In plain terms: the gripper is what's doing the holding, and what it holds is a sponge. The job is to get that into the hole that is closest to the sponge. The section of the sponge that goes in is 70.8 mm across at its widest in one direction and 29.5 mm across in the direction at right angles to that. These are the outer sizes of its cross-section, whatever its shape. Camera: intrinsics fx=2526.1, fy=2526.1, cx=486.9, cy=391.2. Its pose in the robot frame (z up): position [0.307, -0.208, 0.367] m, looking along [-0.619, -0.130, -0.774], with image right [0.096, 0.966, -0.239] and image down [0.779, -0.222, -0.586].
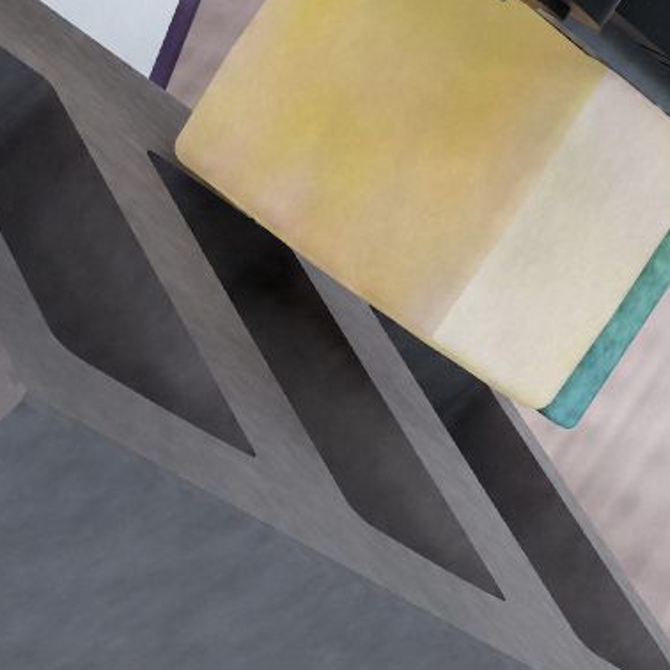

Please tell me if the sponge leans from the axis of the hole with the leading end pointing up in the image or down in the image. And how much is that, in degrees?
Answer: down, 13 degrees

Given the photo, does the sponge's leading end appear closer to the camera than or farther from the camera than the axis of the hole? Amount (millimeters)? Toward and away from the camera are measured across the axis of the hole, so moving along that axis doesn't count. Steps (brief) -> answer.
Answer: Leading end at [354, 288], hole at [319, 366]
Gap along the axis ≈ 10.4 mm
Pushed straight in, it lands at [299, 340]
Its miss has a component of 3.7 px farther from the camera
Scale that way ≈ 1.78 px/mm
Offset = 3.7 / 1.78 = 2.1 mm
Answer: farther, 2.1 mm

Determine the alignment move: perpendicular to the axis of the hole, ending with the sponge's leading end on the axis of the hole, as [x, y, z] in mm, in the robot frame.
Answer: [4.1, 2.1, -1.3]

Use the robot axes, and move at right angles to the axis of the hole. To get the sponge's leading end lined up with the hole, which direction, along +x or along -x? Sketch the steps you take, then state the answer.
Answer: Move down in the image ≈ 4.4 mm, along [0.60, 0.49, -0.64]
Move farther from the camera ≈ -2.1 mm, along [-0.73, 0.01, -0.68]
x: 4.4 × 0.6 + -2.1 × -0.73 = 4.2 mm
Answer: +x

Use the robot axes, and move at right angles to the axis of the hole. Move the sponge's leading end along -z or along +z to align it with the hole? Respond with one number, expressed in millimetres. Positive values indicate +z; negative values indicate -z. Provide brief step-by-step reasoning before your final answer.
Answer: Move down in the image ≈ 4.4 mm, along [0.60, 0.49, -0.64]
Move farther from the camera ≈ -2.1 mm, along [-0.73, 0.01, -0.68]
z: 4.4 × -0.64 + -2.1 × -0.68 = -1.4 mm
Answer: -1.4

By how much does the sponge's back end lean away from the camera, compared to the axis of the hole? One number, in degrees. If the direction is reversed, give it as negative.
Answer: 9

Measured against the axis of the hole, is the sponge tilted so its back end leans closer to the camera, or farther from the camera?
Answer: farther

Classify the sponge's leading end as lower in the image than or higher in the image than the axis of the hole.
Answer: higher

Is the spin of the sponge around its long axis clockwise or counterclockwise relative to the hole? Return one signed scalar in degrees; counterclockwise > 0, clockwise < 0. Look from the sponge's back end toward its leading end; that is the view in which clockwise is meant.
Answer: -6

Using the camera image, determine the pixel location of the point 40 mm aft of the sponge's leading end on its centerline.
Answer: [522, 34]

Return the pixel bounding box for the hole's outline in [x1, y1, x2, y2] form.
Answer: [139, 141, 511, 607]

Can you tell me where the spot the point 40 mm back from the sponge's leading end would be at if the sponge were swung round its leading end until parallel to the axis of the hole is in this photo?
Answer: [575, 80]
